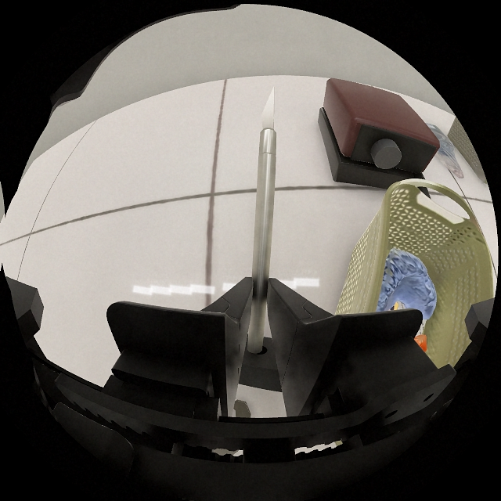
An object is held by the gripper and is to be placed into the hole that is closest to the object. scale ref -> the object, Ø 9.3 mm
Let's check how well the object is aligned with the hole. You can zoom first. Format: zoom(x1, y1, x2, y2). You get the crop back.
zoom(200, 280, 300, 380)
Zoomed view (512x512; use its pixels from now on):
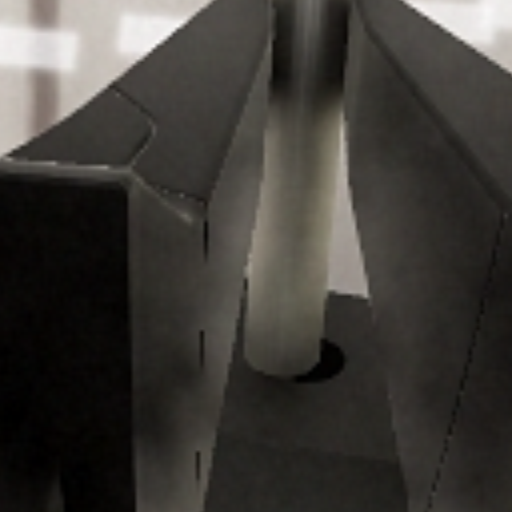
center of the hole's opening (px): (304, 357)
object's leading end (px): (281, 359)
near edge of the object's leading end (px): (278, 382)
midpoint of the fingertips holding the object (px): (297, 32)
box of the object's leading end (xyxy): [243, 337, 318, 382]
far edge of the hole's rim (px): (306, 334)
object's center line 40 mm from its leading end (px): (304, 64)
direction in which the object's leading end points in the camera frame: [-0.05, 0.98, 0.16]
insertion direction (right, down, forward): [-0.06, 0.99, 0.14]
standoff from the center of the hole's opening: 1.4 mm
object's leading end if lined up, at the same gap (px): (305, 349)
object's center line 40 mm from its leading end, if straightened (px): (306, 61)
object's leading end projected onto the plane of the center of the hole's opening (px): (280, 368)

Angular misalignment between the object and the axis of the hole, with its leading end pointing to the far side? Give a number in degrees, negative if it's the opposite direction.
1.3

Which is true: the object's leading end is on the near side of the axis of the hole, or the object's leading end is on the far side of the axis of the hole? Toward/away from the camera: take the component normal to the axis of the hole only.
near side

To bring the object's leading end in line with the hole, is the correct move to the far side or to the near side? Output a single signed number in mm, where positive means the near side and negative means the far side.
-2.7

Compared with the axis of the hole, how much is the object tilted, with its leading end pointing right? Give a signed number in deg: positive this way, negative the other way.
0.3
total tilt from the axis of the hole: 1.3 degrees
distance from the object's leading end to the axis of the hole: 3.9 mm
